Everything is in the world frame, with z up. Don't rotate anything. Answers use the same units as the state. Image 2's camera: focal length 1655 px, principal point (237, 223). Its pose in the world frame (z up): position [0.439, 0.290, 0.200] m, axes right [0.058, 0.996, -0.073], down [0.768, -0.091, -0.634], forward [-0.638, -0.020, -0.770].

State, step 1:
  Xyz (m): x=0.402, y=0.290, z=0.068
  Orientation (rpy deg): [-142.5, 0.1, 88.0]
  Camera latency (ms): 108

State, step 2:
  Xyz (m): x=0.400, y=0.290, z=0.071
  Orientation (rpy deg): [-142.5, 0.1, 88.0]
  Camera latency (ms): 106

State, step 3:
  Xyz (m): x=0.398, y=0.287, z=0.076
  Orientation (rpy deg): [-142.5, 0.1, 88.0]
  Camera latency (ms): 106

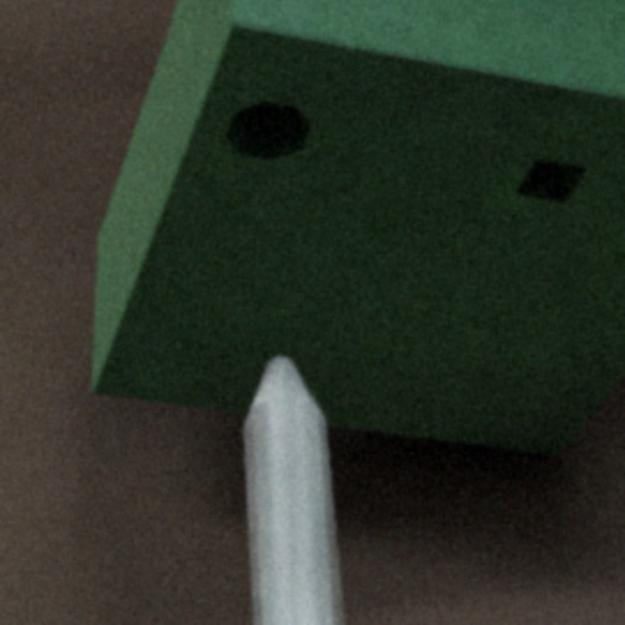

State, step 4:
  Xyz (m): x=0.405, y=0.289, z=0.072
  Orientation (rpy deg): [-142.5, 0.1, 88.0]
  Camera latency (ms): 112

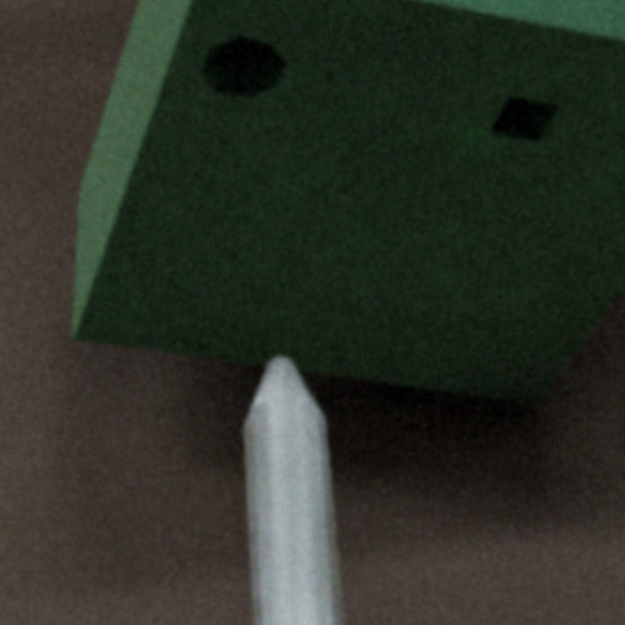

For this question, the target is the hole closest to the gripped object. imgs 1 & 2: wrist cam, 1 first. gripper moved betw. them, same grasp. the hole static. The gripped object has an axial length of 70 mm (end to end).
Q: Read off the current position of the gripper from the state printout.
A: x=0.405, y=0.289, z=0.072
